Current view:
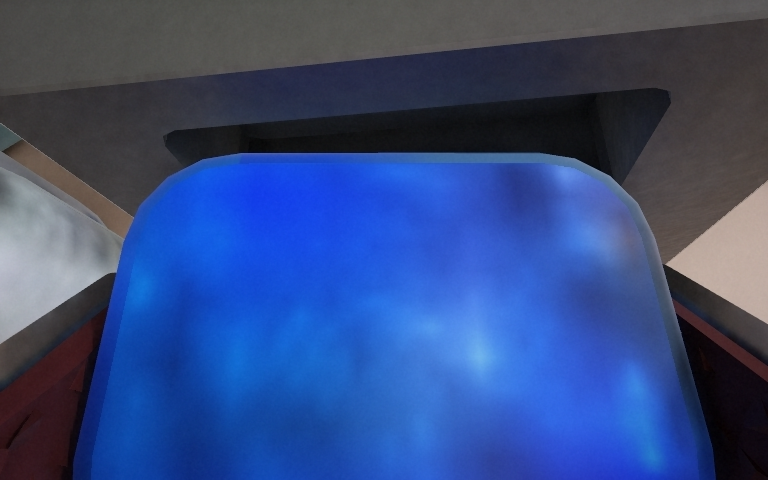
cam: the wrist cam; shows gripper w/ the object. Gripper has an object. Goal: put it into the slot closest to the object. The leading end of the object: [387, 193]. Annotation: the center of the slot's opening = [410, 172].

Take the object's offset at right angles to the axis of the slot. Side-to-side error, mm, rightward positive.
-3.5 mm

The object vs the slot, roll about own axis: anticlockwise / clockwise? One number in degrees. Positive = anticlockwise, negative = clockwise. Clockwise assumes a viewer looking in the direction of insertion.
-8

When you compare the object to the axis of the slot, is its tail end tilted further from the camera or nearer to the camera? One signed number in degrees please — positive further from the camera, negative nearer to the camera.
+1

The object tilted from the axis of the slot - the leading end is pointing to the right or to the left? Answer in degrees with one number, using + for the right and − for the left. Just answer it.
0

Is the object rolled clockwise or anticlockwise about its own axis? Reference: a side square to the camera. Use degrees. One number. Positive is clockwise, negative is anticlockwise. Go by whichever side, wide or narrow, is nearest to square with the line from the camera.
+2
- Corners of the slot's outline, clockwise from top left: [147, 132], [690, 84], [610, 202], [239, 226]
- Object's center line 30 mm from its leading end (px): [392, 399]
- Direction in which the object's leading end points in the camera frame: [-0.01, -0.93, 0.38]
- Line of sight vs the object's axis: 62°
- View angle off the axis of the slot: 59°
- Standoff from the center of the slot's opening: 3.3 mm
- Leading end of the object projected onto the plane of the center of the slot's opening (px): [387, 174]
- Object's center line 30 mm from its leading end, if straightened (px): [391, 399]
